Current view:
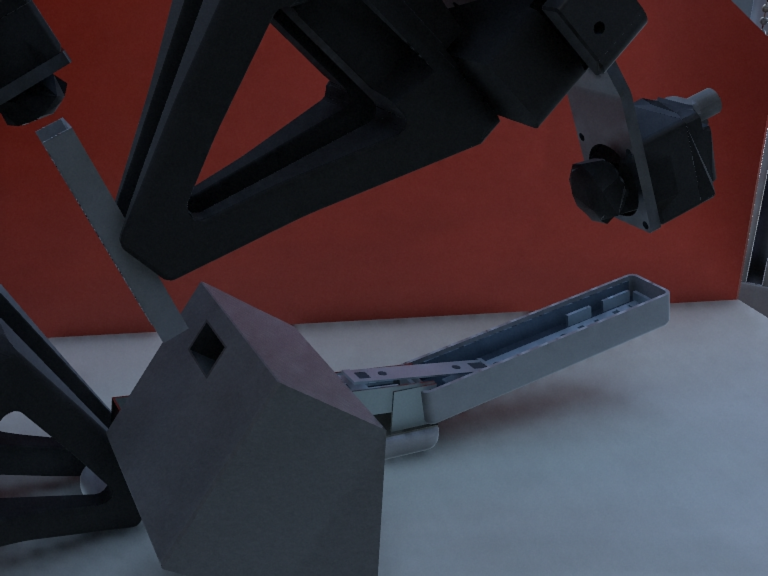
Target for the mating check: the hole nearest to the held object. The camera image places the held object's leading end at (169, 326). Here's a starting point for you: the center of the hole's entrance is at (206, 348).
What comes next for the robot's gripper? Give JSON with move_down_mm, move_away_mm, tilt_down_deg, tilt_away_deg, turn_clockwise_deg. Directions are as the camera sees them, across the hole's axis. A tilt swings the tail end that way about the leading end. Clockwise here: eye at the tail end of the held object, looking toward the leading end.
{"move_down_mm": 1.1, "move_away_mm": 2.2, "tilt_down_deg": 31, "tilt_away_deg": 4, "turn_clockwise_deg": 2}

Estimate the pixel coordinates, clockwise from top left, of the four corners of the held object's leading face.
(150, 323), (174, 309), (188, 328), (163, 343)

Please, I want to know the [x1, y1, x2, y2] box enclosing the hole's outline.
[189, 322, 224, 375]

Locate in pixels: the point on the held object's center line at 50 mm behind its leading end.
(55, 133)

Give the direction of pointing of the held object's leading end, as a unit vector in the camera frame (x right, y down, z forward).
[0.36, 0.80, 0.47]

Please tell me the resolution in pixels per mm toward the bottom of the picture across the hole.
4.3

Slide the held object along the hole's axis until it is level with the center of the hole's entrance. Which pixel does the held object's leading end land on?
(212, 345)

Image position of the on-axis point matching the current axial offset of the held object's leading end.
(163, 329)

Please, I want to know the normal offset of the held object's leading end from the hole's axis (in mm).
2 mm
